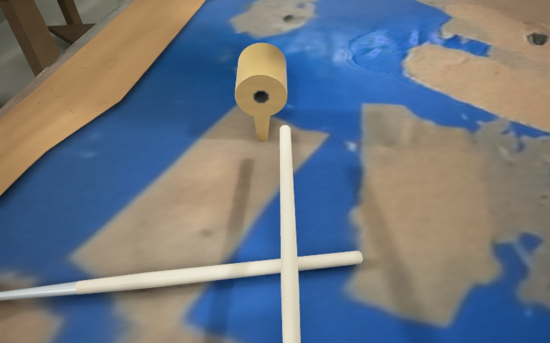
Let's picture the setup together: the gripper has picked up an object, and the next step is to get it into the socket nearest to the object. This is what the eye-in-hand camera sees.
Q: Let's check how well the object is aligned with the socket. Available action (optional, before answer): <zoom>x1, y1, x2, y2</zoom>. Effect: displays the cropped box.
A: <zoom>240, 70, 340, 170</zoom>
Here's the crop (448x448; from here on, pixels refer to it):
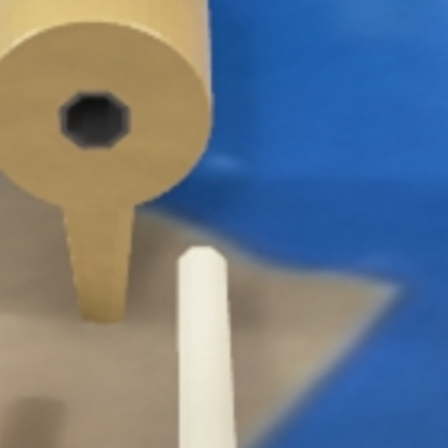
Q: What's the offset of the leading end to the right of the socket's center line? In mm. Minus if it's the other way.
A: 14.1
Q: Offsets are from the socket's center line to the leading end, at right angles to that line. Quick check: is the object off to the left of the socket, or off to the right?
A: It's off to the right.
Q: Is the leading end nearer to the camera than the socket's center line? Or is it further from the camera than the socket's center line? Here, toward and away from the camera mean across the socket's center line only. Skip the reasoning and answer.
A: further
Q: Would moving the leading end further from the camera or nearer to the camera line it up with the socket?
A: nearer
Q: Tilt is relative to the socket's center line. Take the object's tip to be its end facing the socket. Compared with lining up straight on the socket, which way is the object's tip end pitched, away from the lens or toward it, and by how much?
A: Away from the lens, 6°
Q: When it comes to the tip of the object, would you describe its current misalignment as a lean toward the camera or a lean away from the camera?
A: Away
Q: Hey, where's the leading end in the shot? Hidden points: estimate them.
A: x=201, y=262
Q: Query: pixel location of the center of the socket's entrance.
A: x=94, y=120
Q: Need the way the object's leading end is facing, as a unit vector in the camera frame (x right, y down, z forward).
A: [0.00, -0.66, 0.75]
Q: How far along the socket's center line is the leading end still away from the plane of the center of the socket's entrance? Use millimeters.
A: 18.9 mm
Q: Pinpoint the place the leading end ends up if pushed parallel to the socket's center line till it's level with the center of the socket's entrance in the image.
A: x=198, y=172
